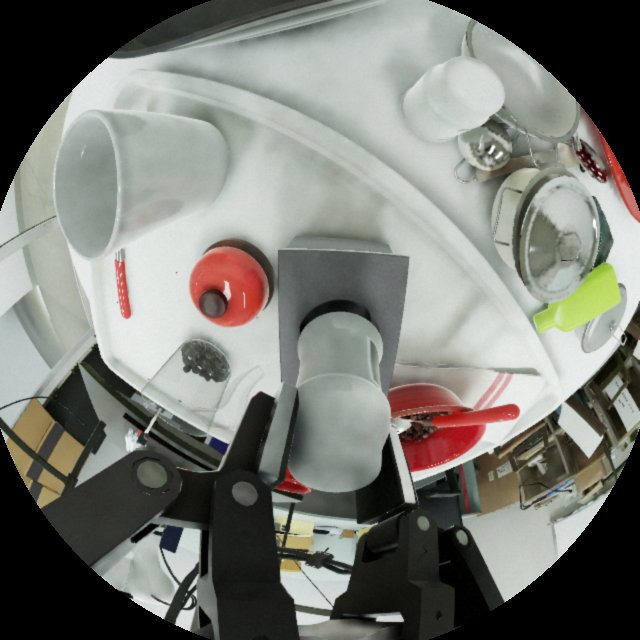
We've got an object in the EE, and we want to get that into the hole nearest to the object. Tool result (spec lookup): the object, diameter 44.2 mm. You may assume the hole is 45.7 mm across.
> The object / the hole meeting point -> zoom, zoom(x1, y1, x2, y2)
zoom(180, 230, 480, 530)
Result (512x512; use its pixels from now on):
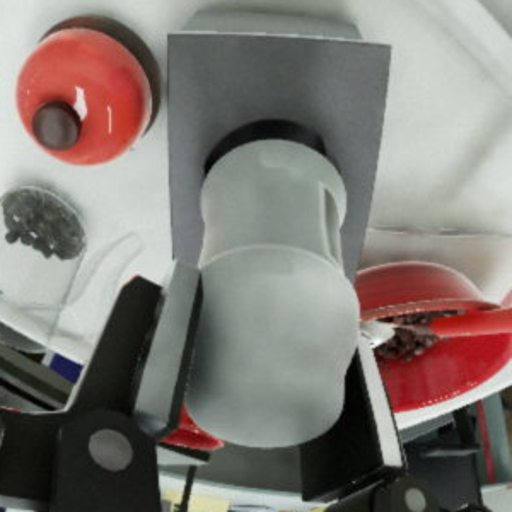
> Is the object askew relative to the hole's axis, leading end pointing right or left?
right
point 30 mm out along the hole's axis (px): (283, 237)
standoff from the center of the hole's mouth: 6.5 mm
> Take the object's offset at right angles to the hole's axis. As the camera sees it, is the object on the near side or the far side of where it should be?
the far side
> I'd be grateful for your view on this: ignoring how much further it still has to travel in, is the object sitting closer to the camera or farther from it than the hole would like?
farther
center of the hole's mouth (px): (271, 188)
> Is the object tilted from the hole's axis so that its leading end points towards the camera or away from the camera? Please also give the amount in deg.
5° towards
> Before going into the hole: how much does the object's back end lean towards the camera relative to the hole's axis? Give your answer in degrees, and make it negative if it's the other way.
-5
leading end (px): (273, 204)
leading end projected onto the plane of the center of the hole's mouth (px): (271, 195)
